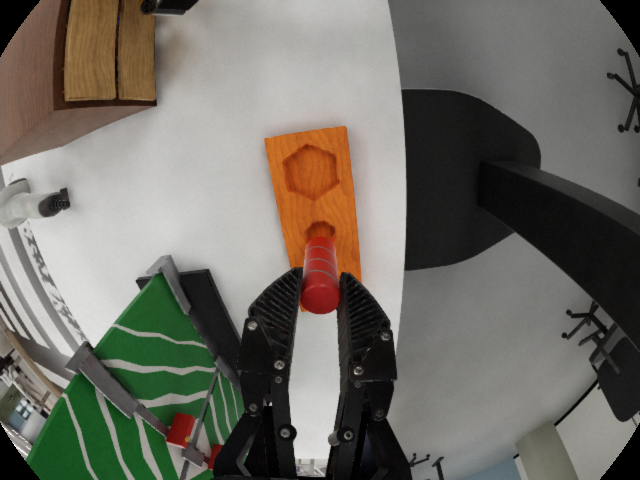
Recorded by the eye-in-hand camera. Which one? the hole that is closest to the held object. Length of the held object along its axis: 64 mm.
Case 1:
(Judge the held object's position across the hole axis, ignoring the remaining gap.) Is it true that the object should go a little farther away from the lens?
No
